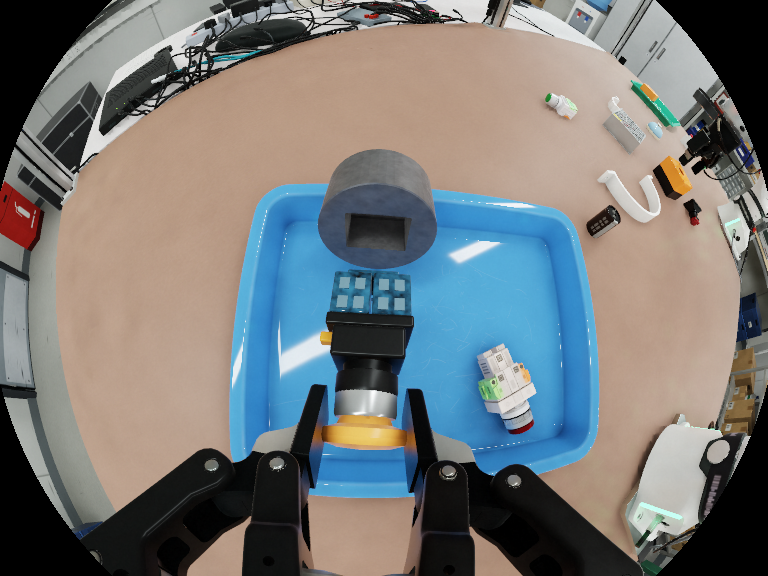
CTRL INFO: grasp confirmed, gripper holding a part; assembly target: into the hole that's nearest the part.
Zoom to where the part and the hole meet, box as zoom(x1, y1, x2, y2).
zoom(200, 120, 560, 480)
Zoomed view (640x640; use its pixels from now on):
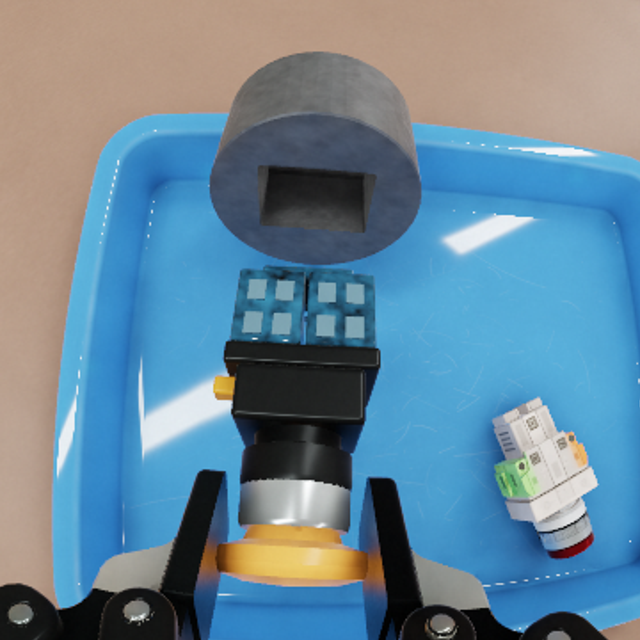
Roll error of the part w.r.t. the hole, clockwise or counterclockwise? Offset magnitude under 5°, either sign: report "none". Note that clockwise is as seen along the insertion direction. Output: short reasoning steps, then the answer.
Across its leading end, its midline runs from (265, 281) to (350, 285)
Matched to the hole, that would run from (265, 280) to (350, 286)
So it's rolled about 2° counterclockwise
=> none
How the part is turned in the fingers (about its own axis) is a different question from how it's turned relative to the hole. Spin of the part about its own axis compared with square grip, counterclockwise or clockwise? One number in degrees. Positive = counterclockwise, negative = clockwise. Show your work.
Across its leading end, its midline runs from (265, 281) to (350, 285)
Square in the fingers, that would run from (265, 280) to (350, 286)
So it's rolled about 2° counterclockwise
=> 2
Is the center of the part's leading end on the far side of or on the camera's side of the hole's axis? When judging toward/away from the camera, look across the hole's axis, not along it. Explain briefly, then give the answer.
Leading end at (308, 283), hole at (314, 200)
Gap along the axis ≈ 43.7 mm
Pushed straight in, it lands at (315, 179)
Its miss has a component of 21.6 px towards the camera
Scale that way ≈ 2.08 px/mm
Offset = 21.6 / 2.08 = 10.4 mm
=> Camera's side
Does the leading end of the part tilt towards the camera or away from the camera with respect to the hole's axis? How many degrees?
1° towards
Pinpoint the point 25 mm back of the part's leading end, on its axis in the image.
(302, 363)
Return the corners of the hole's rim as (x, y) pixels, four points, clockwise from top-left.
(257, 165), (377, 174), (364, 233), (259, 225)
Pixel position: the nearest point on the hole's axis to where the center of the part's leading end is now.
(307, 303)
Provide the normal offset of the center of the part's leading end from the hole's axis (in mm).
10.4
